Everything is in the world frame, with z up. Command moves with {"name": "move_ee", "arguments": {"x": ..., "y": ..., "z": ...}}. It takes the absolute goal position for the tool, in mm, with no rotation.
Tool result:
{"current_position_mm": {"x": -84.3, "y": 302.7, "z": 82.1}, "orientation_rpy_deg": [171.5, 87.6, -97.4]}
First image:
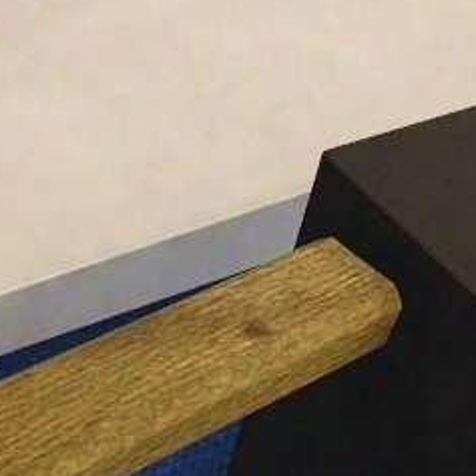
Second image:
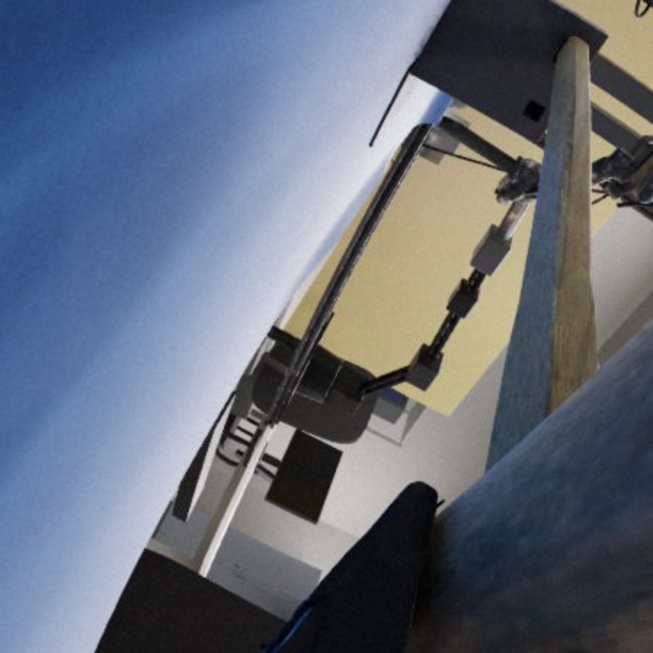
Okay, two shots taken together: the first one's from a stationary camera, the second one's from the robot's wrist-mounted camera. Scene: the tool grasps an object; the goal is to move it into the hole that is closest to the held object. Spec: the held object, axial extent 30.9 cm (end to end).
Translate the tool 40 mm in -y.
{"name": "move_ee", "arguments": {"x": -84.3, "y": 262.7, "z": 82.1}}
